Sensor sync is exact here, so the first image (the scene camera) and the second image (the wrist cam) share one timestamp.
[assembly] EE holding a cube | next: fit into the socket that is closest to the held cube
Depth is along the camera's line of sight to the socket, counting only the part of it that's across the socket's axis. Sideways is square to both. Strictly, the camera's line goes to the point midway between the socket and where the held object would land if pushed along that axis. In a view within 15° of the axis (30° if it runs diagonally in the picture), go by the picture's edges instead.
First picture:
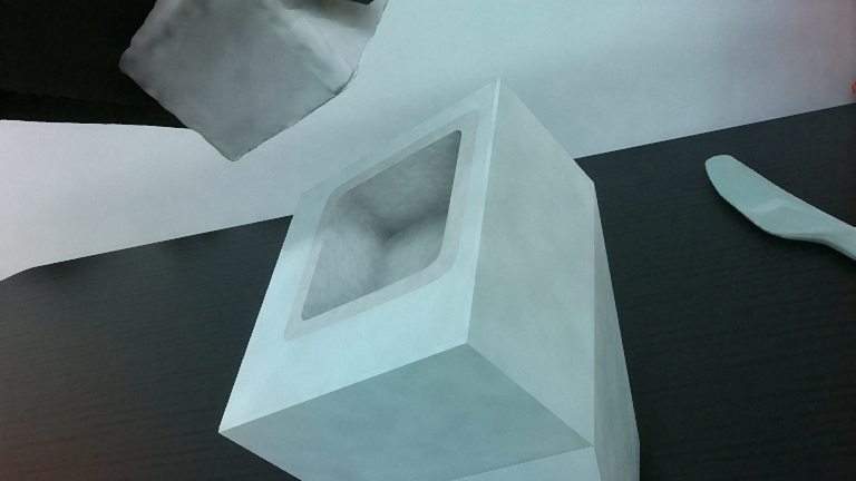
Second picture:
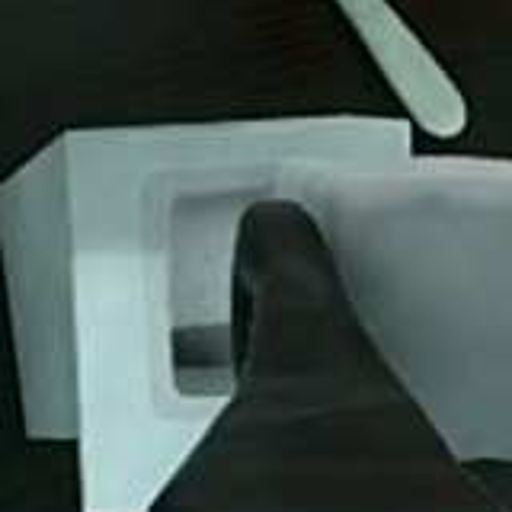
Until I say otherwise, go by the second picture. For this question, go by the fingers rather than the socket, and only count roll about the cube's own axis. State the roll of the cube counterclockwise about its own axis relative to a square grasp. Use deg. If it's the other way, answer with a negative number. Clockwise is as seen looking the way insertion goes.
-1
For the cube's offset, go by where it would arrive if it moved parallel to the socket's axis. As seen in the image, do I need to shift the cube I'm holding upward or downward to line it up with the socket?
downward
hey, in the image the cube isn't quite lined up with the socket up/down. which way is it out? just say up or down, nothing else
up
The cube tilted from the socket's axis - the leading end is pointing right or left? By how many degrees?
1° right
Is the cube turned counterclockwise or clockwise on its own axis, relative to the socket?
clockwise
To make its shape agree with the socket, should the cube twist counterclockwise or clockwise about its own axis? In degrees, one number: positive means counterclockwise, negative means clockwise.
3
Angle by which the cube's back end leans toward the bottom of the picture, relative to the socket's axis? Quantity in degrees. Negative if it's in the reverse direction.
0
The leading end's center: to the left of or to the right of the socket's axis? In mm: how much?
10.0 mm right
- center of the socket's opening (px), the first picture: (381, 224)
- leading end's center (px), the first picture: (320, 73)
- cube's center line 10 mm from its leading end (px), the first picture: (278, 34)
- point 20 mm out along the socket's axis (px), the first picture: (308, 161)
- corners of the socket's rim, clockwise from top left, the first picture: (337, 196), (463, 125), (440, 262), (297, 325)
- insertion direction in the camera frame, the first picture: [0.65, 0.57, 0.51]
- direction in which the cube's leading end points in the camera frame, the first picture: [0.65, 0.57, 0.49]
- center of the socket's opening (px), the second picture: (271, 290)
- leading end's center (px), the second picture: (387, 271)
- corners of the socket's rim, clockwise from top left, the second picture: (161, 191), (368, 180), (383, 389), (173, 401)
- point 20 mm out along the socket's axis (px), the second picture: (301, 318)
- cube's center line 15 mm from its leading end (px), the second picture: (427, 294)
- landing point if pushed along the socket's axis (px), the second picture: (327, 238)
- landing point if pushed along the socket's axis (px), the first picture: (426, 174)
